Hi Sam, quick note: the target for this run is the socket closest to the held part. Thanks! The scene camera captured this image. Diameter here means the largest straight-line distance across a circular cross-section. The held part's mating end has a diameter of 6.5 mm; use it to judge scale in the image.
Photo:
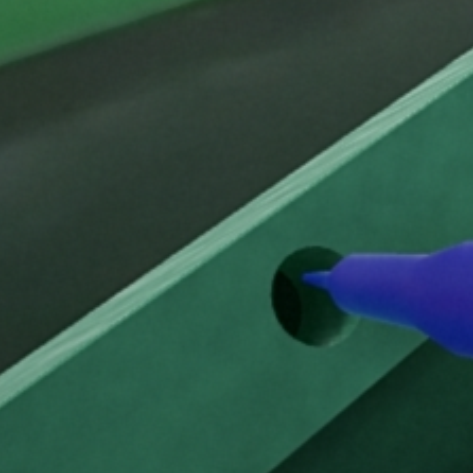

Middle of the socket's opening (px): (318, 296)
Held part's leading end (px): (306, 277)
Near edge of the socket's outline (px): (272, 307)
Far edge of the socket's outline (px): (362, 285)
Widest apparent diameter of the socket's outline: 102 px
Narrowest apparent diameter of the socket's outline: 92 px
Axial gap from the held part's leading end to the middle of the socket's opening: 3.6 mm
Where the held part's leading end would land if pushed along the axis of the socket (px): (290, 281)
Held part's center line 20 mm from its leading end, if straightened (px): (404, 252)
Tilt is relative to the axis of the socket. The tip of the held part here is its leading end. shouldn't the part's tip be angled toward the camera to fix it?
no
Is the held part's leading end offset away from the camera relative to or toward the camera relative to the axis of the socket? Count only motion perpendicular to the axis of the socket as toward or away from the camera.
Toward
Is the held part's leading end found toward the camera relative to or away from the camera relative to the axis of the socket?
Toward
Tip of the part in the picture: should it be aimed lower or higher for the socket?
lower
